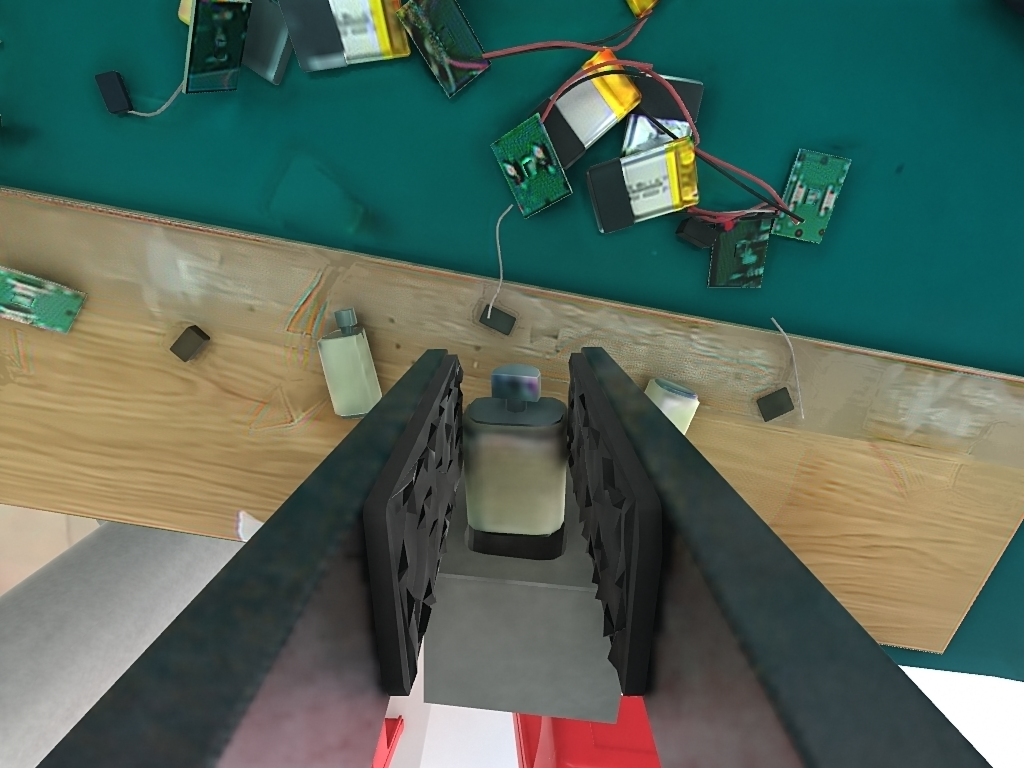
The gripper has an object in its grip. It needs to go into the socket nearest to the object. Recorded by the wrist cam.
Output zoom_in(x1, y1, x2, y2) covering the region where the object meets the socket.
zoom_in(340, 350, 670, 680)
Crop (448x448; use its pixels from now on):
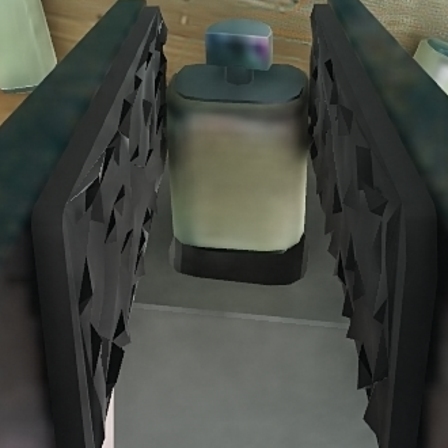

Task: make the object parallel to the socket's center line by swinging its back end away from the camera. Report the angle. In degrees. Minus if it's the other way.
5.9

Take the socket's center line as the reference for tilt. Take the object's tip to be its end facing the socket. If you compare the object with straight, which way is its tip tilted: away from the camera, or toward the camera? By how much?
Away from the camera, 5.9 degrees

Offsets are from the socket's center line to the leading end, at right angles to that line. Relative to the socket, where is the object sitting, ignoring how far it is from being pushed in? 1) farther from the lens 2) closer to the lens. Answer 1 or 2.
1

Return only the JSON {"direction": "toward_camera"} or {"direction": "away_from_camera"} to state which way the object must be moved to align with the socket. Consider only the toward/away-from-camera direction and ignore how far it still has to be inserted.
{"direction": "toward_camera"}

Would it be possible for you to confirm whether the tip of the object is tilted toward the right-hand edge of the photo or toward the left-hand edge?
It is tilted toward the right-hand edge.

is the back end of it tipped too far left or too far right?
left
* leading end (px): (239, 230)
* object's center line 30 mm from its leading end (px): (238, 55)
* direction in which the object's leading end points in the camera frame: [0.01, 0.92, 0.40]
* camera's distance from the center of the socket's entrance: 10.3 cm
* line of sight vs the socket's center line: 54.1°
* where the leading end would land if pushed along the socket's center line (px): (238, 243)
